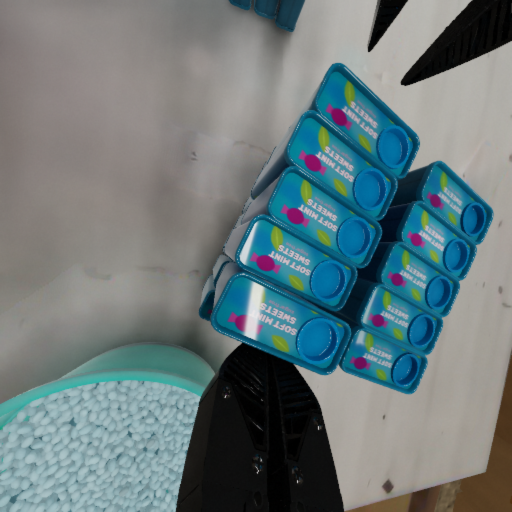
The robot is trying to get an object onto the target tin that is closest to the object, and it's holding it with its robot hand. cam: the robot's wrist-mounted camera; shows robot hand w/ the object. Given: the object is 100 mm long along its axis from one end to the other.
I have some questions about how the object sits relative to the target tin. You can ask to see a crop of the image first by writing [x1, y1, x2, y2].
[170, 220, 310, 360]
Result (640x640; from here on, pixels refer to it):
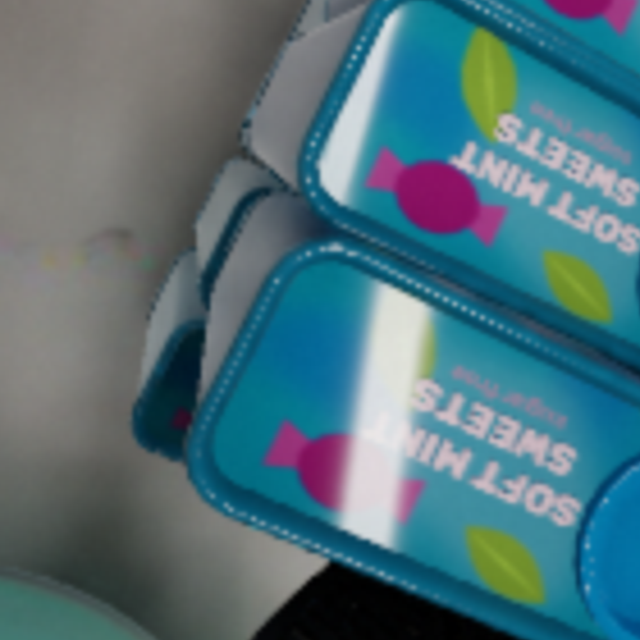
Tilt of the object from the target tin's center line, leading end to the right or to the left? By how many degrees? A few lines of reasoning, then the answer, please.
Leading end at (386, 317)
50 mm back along its center line: (437, 376)
If it were straight, that would be at (447, 389)
The difference has a component of 10.0 px to the left
At about 5.19 px/mm, that's 10.0 / 5.19 = 1.9 mm
Its tail end leans asin(1.9 / 50) = 2° that way, so its leading end points to the right
So: Right, 2°
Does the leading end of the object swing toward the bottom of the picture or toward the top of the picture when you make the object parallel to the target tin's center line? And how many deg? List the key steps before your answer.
Leading end at (386, 317)
50 mm back along its center line: (437, 376)
If it were straight, that would be at (447, 389)
The difference has a component of 13.0 px toward the top of the picture
At about 5.25 px/mm, that's 13.0 / 5.25 = 2.5 mm
Its tail end leans asin(2.5 / 50) = 3° that way, so its leading end points toward the bottom of the picture
So: Up, 3°
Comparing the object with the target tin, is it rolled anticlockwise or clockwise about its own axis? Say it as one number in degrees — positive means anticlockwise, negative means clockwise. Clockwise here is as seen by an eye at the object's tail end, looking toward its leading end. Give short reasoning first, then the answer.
Across its leading end, its midline runs from (353, 383) to (419, 253)
Matched to the target tin, that would run from (355, 383) to (418, 252)
So it's rolled about 1° clockwise
So: -1
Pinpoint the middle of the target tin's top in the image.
(368, 308)
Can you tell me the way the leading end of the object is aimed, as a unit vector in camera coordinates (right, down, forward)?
[-0.19, -0.03, 0.98]
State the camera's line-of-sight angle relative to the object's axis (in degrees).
17°
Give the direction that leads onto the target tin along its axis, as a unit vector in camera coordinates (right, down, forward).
[-0.23, -0.08, 0.97]
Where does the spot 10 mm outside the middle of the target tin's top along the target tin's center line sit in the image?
(376, 318)
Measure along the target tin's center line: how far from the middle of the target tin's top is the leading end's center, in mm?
Can't tell exactly at this size: about 0 to 13 mm. A closer look would settle it.
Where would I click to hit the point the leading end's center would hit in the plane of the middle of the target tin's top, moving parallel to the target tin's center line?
(378, 307)
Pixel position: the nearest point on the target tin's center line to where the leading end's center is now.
(377, 318)
